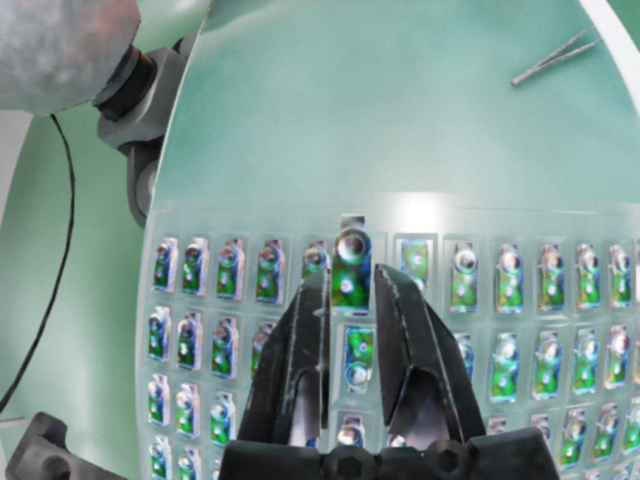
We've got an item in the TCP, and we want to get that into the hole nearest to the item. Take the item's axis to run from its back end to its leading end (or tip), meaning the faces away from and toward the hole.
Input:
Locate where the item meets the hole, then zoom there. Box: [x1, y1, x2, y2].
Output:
[280, 140, 470, 330]
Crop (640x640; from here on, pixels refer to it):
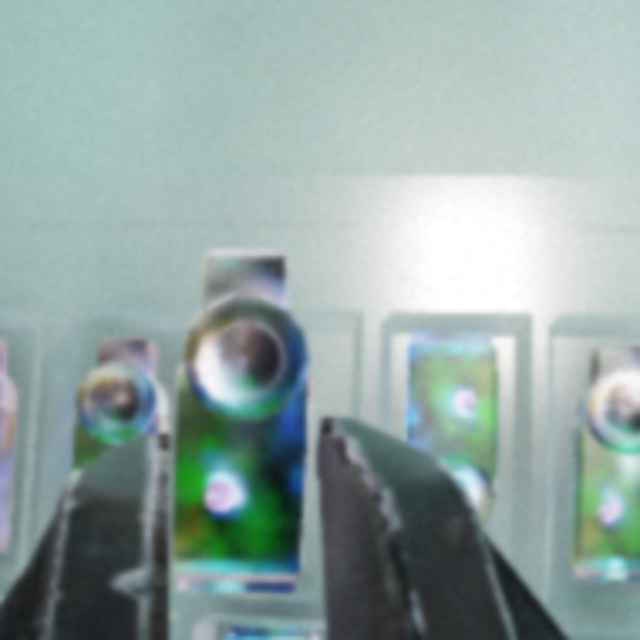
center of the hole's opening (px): (281, 453)
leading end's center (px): (238, 412)
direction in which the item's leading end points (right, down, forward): [0.04, -0.11, 0.99]
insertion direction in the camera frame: [0.24, 0.21, 0.95]
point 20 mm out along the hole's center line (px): (264, 436)
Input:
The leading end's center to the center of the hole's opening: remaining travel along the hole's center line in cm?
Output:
Can't tell exactly from nearly end-on: probably 2.70 to 4.30 cm. A side view would help.
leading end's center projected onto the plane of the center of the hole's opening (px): (279, 452)
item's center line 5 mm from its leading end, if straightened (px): (231, 405)
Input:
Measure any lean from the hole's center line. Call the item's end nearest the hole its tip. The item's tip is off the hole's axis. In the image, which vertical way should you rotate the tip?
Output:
Down
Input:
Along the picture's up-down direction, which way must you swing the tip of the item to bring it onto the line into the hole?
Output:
Downward
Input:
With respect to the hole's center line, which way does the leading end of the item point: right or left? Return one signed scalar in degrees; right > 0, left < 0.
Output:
-11
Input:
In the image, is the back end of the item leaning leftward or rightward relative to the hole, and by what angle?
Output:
Rightward, 11°
